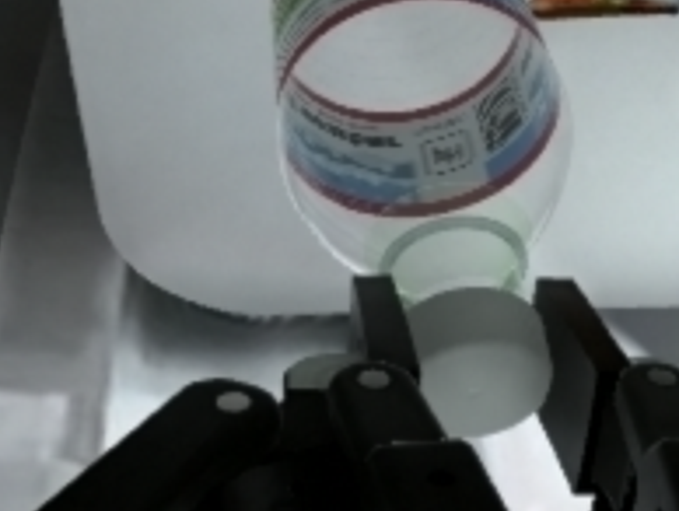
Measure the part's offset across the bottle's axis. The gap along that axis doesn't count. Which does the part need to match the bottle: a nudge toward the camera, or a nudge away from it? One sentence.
It needs a nudge away from the camera.
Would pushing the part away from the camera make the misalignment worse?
No
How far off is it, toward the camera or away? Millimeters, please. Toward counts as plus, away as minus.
+2.5 mm
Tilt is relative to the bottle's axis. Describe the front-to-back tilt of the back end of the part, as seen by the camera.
Leaning toward the camera
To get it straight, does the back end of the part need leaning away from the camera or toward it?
Away from the camera
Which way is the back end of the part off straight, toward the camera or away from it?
Toward the camera, by 6°.
